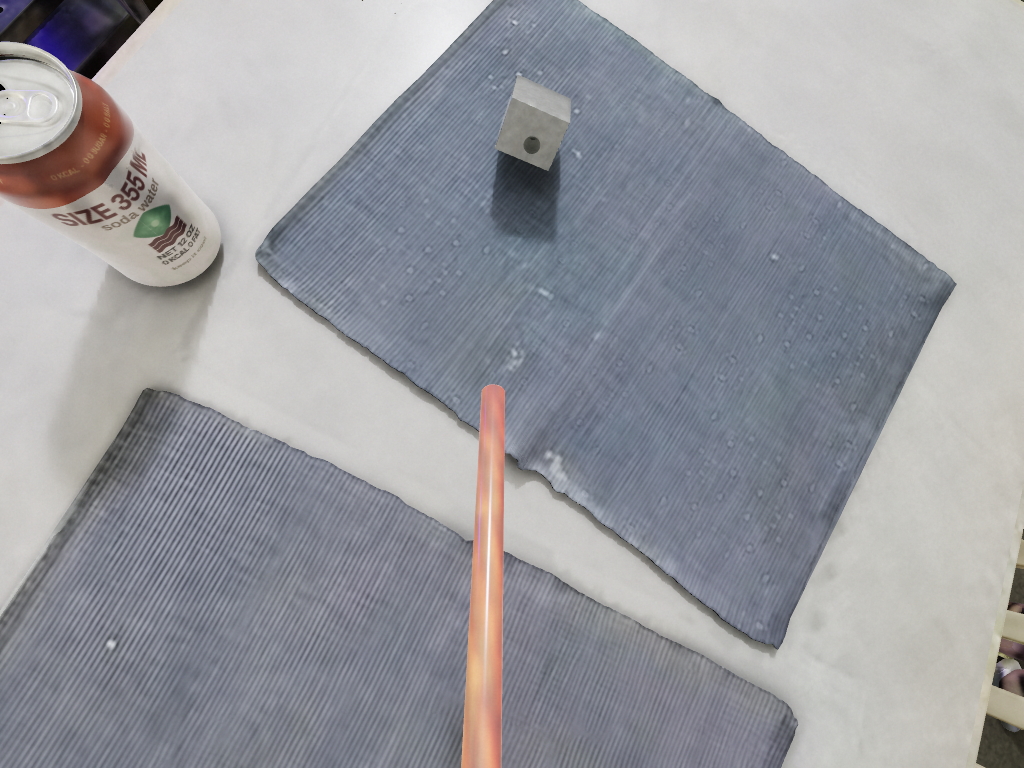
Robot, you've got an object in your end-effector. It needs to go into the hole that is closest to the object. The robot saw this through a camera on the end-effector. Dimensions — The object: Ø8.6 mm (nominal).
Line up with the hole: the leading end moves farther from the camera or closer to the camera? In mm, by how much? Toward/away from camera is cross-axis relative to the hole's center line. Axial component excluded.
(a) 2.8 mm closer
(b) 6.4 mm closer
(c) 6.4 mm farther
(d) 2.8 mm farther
d
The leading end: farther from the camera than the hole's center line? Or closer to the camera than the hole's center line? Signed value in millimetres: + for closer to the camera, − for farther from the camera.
2.8
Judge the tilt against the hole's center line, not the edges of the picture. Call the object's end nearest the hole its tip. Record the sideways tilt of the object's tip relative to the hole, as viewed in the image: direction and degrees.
Left, 5°
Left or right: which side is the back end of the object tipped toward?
Right
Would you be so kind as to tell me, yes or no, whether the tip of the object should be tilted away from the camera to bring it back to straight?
No
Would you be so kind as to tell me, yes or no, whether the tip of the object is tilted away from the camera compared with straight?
Yes
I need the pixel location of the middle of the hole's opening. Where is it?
(531, 145)
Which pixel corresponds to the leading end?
(493, 391)
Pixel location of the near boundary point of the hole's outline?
(533, 136)
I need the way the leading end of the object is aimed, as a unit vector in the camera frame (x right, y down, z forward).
[0.00, -0.75, 0.67]
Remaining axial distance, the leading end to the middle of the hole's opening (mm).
213.6 mm
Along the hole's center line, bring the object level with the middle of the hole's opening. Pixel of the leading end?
(531, 140)
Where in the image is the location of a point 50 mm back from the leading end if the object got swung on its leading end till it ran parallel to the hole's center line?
(473, 521)
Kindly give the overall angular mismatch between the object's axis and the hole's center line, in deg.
6°
